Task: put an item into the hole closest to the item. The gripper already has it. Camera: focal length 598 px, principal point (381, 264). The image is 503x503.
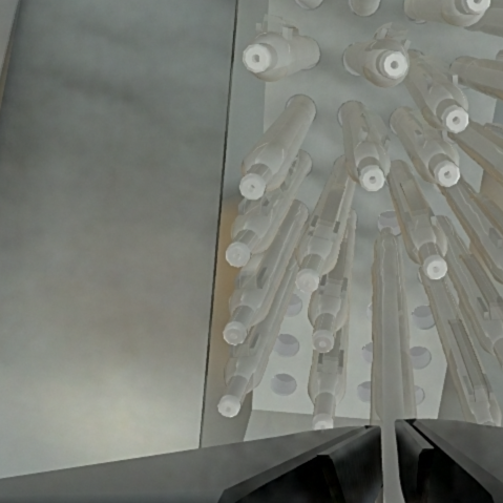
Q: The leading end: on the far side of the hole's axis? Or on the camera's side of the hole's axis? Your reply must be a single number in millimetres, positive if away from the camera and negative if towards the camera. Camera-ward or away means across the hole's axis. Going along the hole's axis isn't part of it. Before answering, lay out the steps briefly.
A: Leading end at (387, 231), hole at (391, 224)
Gap along the axis ≈ 2.3 mm
Pushed straight in, it lands at (387, 229)
Its miss has a component of 4.6 px away from the camera
Scale that way ≈ 2.67 px/mm
Offset = 4.6 / 2.67 = 1.7 mm
Final answer: +1.7
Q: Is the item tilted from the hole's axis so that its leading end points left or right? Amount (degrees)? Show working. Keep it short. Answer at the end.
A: Leading end at (387, 231)
50 mm back along its center line: (389, 292)
If it were straight, that would be at (392, 292)
The difference has a component of 2.8 px left
At about 3.65 px/mm, that's 2.8 / 3.65 = 0.8 mm
Its rear end leans asin(0.8 / 50) = 1° that way, so its leading end points right
Final answer: Right, 1 degree
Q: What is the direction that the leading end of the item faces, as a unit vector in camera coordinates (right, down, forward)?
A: [0.00, -0.39, 0.92]
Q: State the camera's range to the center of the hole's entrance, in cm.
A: 21.2 cm
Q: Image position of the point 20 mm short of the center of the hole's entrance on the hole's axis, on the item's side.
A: (393, 244)
